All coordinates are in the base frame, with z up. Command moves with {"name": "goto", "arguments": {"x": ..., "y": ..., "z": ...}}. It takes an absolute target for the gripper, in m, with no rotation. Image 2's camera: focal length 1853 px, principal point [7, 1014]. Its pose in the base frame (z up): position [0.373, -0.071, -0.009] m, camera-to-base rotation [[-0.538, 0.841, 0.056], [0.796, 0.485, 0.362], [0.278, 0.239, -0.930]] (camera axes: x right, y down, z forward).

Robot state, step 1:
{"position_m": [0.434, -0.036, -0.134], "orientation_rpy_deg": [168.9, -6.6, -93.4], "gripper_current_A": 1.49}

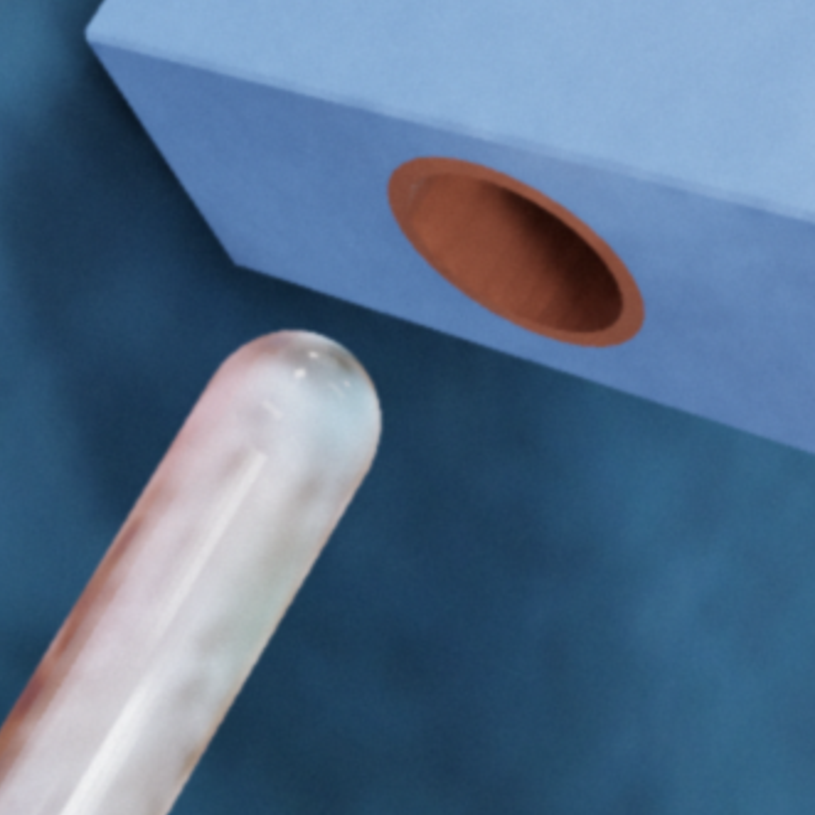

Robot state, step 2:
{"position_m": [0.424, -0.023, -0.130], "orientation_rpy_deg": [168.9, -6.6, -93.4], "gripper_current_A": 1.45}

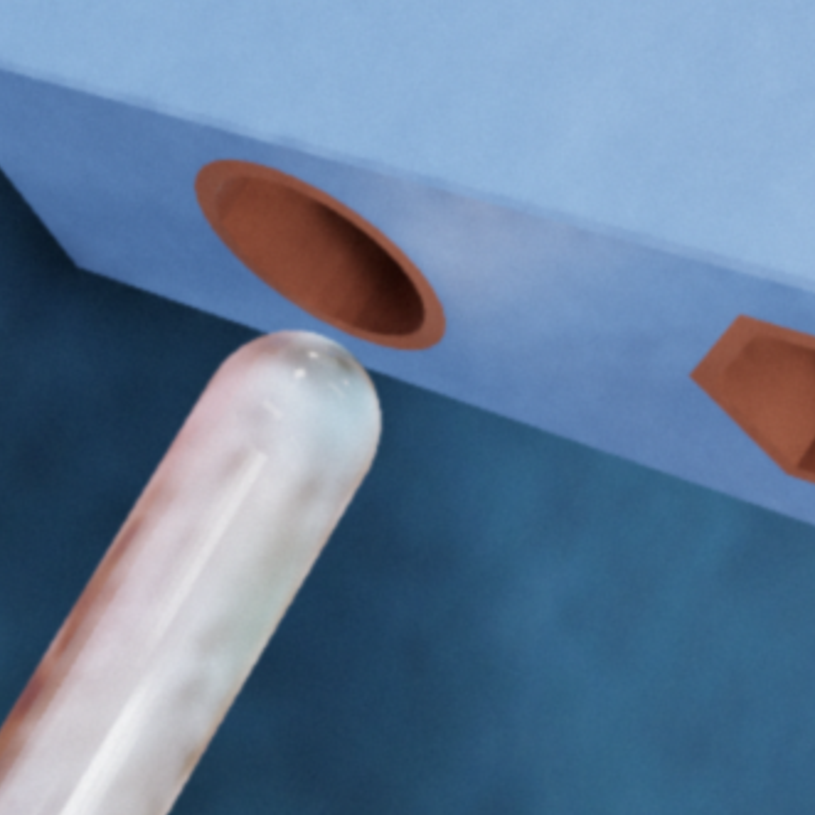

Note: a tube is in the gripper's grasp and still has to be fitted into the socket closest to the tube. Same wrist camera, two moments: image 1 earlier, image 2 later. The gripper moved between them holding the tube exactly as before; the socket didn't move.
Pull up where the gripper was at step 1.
[0.434, -0.036, -0.134]
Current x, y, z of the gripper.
[0.424, -0.023, -0.130]
